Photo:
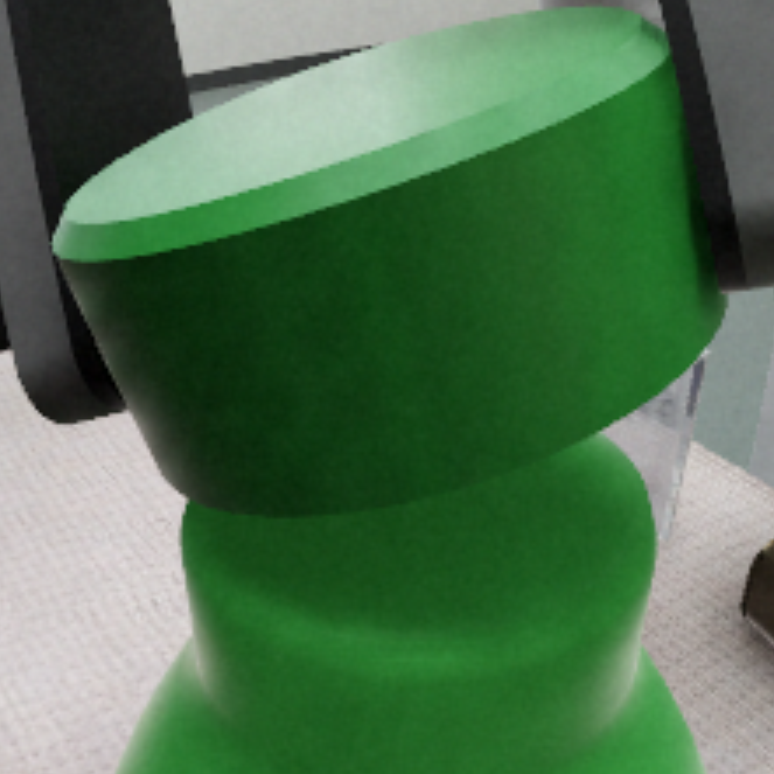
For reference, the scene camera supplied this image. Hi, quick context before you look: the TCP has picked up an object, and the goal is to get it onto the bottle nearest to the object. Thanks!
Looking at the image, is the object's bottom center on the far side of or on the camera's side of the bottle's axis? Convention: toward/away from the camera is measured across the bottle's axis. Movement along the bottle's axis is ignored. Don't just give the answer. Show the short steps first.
Bottom at [430, 339], bottle at [419, 488]
Gap along the axis ≈ 10.1 mm
Pushed straight on, it lands at [427, 465]
Its miss has a component of 22.8 px away from the camera
Scale that way ≈ 7.76 px/mm
Offset = 22.8 / 7.76 = 2.9 mm
=> Far side

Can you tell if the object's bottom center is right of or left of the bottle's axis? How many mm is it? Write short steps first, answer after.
Bottom at [430, 339], bottle at [419, 488]
Gap along the axis ≈ 10.1 mm
Pushed straight on, it lands at [427, 465]
Its miss has a component of 7.4 px right
Scale that way ≈ 14.14 px/mm
Offset = 7.4 / 14.14 = 0.5 mm
=> Right, 0.5 mm

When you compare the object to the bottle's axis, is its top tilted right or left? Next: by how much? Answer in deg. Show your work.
Bottom at [430, 339]
10 mm back along its center line: [383, 203]
If it were straight, that would be at [432, 198]
The difference has a component of 49.3 px left
At about 15.88 px/mm, that's 49.3 / 15.88 = 3.1 mm
Its top leans asin(3.1 / 10) = 18° that way, so its bottom points right
=> Left, 18°

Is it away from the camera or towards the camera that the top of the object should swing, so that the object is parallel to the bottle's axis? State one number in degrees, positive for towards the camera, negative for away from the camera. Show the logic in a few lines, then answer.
If it were straight, the object would be seen about 64° from end-on
It's seen about 67° from end-on
Its top leans 67 - 64 = 3° away from the camera, so its bottom points towards the camera
=> 3
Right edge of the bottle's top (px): [655, 494]
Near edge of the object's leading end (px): [423, 499]
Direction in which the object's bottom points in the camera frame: [0.32, 0.78, 0.53]
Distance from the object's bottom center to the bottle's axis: 3.0 mm
